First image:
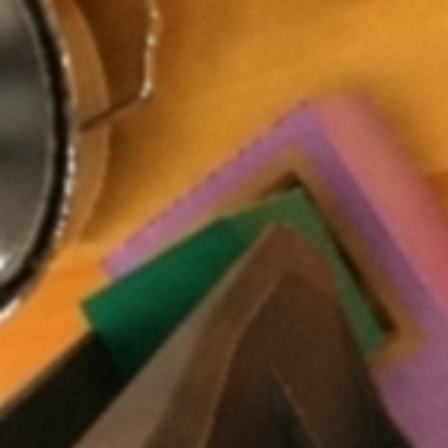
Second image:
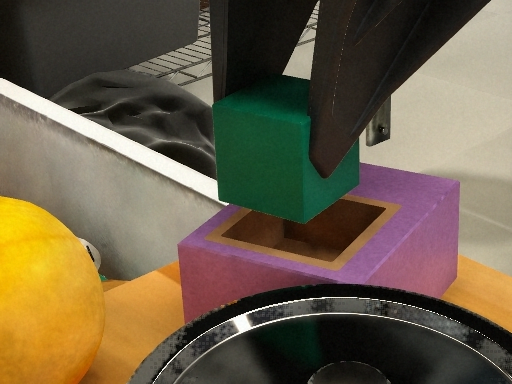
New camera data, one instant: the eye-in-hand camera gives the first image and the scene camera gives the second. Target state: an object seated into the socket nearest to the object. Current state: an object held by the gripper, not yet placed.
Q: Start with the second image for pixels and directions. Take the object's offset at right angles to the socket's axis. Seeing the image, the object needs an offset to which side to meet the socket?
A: The right
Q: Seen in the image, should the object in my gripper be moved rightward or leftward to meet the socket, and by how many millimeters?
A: Rightward, 4 mm
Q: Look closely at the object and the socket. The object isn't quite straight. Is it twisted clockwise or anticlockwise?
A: clockwise
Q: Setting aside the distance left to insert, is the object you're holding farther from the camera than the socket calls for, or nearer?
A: Farther
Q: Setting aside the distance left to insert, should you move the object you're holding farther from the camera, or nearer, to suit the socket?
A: Nearer
